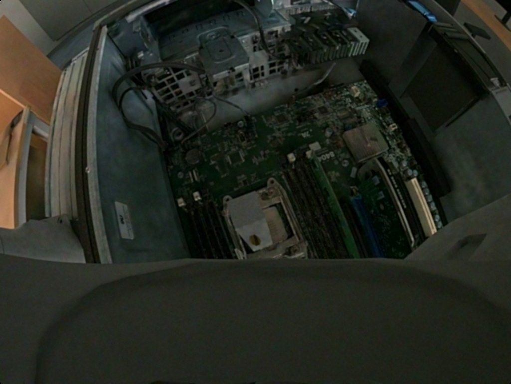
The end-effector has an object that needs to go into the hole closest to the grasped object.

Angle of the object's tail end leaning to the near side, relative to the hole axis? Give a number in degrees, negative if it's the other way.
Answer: -1
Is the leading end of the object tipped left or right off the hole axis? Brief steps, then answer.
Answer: Leading end at [240, 252]
10 mm back along its center line: [246, 265]
If it were straight, that would be at [244, 266]
The difference has a component of 1.5 px right
At about 1.5 px/mm, that's 1.5 / 1.5 = 1.0 mm
Its tail end leans asin(1.0 / 10) = 6° that way, so its leading end points left
Answer: left
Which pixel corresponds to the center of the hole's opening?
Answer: [255, 241]
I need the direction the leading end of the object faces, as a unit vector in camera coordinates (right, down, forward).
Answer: [-0.42, -0.81, 0.40]
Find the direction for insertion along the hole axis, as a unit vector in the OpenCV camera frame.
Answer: [-0.33, -0.84, 0.43]
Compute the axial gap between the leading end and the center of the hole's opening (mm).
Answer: 7.0
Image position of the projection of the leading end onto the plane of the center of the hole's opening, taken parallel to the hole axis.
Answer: [236, 243]
